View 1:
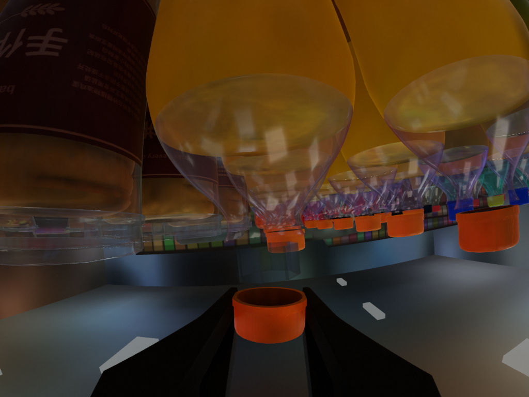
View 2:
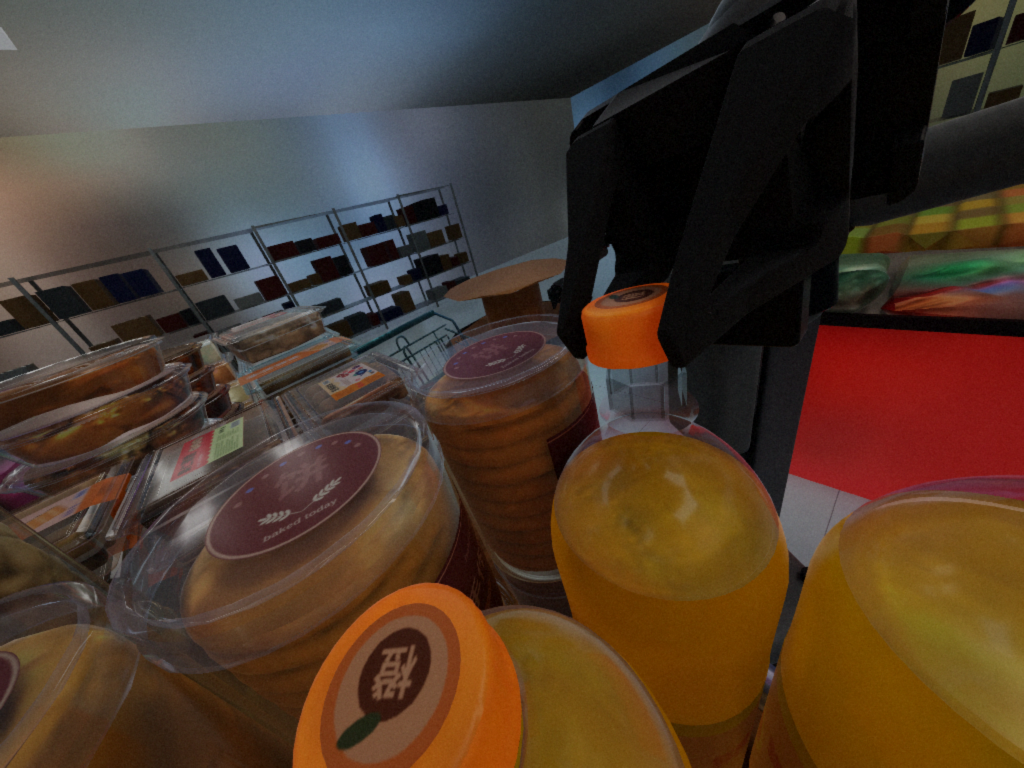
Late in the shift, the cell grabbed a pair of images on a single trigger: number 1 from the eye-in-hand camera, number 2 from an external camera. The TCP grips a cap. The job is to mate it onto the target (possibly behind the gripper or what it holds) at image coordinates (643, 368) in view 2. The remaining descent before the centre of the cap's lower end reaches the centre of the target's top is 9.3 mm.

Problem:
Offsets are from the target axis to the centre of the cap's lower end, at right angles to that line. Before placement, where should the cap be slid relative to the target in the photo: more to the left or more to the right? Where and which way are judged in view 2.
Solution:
It should be slid more to the right.

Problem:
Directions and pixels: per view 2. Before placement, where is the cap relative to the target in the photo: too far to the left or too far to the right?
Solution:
It's too far to the left.

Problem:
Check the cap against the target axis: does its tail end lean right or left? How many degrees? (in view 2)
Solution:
left, 4°

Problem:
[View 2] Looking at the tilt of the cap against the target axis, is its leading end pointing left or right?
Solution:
right

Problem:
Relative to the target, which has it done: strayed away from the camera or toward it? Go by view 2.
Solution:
toward

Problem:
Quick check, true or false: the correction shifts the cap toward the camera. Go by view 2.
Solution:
False

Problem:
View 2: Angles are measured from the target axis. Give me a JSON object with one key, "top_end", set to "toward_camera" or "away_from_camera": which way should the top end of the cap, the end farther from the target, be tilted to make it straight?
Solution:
{"top_end": "toward_camera"}

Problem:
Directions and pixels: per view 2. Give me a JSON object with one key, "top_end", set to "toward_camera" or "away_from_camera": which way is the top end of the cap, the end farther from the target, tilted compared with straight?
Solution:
{"top_end": "away_from_camera"}
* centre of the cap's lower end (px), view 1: (269, 295)
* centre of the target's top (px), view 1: (268, 276)
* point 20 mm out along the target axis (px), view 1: (272, 320)
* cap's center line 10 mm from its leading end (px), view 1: (269, 317)
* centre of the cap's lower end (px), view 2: (637, 346)
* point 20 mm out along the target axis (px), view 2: (640, 312)
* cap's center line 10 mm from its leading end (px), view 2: (633, 316)
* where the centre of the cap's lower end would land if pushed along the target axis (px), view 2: (639, 372)
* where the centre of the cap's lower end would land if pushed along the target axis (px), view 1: (267, 274)
